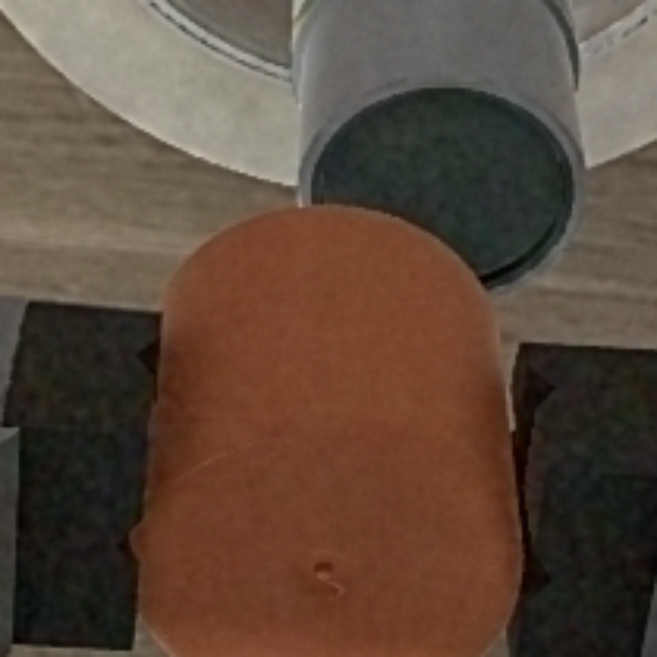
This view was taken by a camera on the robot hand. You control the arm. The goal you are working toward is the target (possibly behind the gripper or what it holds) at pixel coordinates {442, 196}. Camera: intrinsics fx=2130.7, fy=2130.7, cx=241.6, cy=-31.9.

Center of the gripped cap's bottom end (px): (324, 350)
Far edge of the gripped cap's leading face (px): (329, 486)
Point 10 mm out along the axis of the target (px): (446, 272)
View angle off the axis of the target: 37°
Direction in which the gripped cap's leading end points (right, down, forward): [0.04, -0.46, 0.89]
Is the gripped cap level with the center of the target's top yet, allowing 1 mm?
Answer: No
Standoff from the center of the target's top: 20.0 mm
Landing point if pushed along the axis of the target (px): (327, 191)
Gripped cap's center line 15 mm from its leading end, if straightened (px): (321, 493)
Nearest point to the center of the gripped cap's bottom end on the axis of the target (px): (451, 356)
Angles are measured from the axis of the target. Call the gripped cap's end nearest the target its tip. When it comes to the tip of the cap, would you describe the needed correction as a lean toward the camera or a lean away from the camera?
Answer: Toward
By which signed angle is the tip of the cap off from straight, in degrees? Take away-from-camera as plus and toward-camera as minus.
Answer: +4°
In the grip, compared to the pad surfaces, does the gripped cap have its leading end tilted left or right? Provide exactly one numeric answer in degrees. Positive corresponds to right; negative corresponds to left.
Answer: 0
